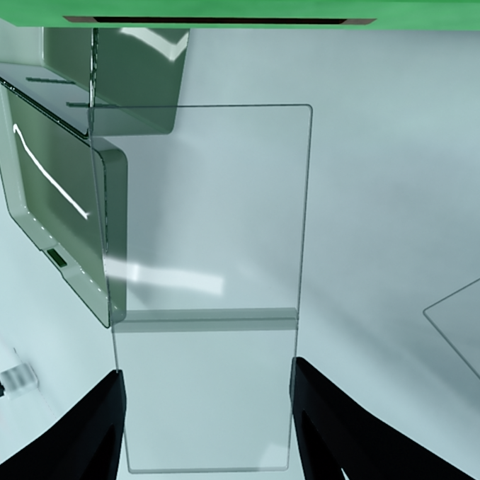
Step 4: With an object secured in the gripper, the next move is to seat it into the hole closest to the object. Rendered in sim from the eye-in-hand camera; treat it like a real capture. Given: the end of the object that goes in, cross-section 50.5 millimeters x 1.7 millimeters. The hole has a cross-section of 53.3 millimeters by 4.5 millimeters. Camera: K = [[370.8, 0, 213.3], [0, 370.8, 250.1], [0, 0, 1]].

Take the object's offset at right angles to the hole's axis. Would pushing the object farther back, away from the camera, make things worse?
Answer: No
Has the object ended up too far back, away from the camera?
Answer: No
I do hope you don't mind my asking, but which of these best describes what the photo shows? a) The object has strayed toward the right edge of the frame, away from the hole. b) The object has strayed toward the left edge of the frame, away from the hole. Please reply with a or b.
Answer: b
